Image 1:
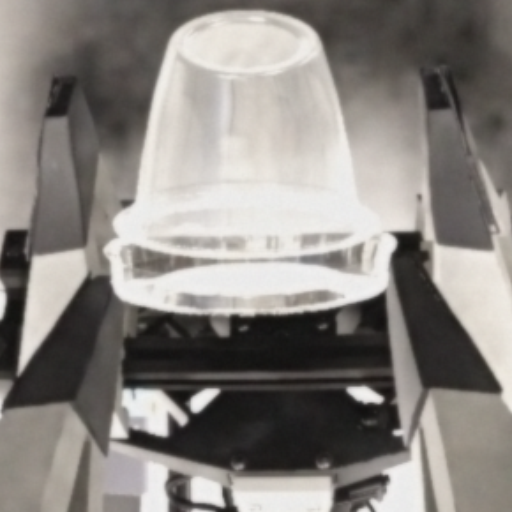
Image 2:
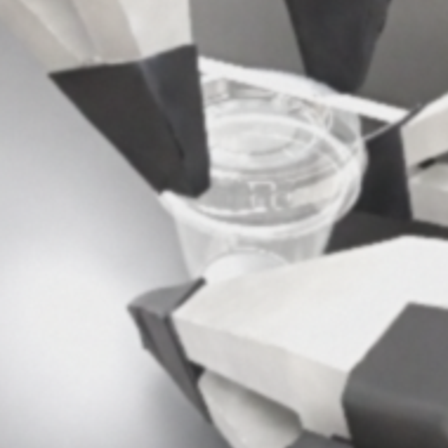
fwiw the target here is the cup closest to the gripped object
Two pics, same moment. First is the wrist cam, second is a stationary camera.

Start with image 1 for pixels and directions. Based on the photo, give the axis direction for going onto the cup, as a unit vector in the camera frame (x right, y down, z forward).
[0.00, -0.97, 0.23]

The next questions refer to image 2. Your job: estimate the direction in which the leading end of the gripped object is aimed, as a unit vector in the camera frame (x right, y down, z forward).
[0.01, 0.69, 0.72]

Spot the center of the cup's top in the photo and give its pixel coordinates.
(256, 167)

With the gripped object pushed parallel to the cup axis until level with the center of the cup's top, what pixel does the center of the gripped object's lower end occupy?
(250, 162)

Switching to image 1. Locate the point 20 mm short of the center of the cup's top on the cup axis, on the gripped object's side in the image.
(246, 355)

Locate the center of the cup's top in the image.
(246, 235)

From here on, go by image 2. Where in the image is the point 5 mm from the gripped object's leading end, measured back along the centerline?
(251, 127)

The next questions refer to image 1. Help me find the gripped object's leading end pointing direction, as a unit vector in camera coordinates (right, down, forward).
[-0.02, -0.97, 0.24]

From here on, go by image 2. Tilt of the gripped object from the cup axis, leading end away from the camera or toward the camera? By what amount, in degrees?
Toward, 1°

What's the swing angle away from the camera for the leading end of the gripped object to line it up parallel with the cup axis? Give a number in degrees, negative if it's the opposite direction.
1

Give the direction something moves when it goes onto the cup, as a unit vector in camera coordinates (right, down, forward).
[0.02, 0.67, 0.74]

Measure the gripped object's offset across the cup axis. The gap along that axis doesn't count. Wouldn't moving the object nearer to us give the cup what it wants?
Yes

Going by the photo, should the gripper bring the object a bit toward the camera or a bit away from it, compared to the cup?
A bit toward the camera, 2.0 mm.

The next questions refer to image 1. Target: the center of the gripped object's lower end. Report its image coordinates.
(250, 252)

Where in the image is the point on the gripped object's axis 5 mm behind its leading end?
(251, 282)

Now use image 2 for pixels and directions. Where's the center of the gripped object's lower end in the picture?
(250, 148)

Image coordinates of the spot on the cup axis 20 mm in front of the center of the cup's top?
(260, 78)

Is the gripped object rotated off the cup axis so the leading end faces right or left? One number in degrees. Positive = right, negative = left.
0

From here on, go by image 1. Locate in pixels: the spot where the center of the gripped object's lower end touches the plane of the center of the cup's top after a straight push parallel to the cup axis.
(250, 232)
